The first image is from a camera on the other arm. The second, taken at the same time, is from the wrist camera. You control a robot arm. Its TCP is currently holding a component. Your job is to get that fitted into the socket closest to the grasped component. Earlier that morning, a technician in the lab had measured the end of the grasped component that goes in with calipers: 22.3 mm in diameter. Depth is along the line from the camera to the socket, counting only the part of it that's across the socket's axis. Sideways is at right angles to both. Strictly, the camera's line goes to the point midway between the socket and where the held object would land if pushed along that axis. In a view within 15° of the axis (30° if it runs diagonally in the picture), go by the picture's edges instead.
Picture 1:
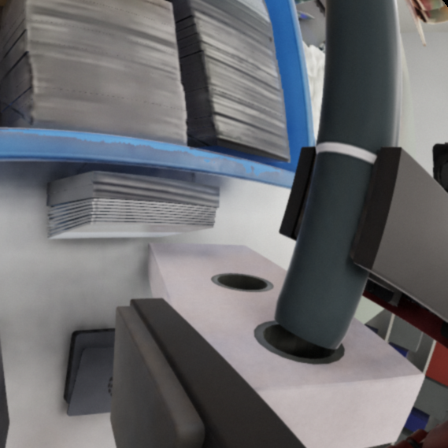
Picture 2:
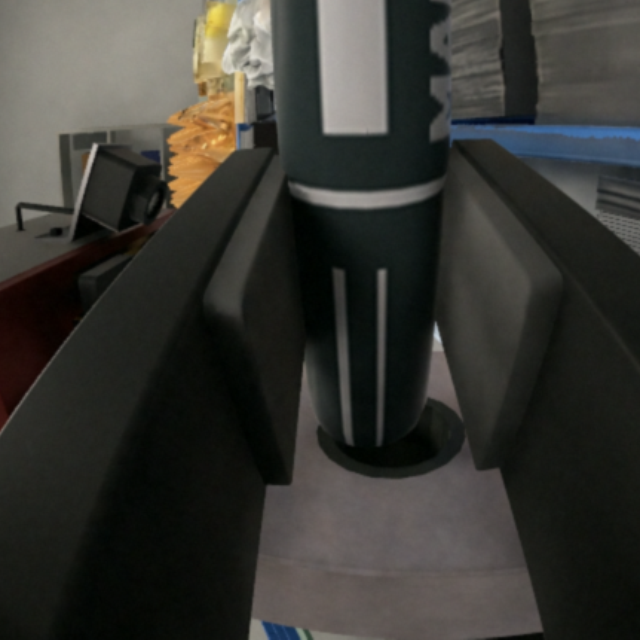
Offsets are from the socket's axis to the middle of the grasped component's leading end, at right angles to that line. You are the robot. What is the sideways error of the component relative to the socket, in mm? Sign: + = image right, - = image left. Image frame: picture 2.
-4.6 mm
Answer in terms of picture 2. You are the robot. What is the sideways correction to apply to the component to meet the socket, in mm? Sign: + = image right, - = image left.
+4.6 mm
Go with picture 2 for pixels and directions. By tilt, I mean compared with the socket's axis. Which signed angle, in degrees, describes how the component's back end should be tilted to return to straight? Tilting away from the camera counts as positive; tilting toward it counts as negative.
+15°
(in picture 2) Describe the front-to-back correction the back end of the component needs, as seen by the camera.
Leaning away from the camera
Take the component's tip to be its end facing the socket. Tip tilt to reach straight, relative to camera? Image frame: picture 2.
15° toward the camera.
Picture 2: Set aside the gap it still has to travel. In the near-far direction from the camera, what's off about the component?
It's too far from the camera.
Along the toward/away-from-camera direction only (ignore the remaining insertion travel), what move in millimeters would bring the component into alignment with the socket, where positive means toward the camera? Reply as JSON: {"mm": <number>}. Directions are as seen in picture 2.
{"mm": 1.7}
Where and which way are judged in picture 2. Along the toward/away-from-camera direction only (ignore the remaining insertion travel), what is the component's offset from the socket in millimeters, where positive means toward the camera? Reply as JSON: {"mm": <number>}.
{"mm": -1.7}
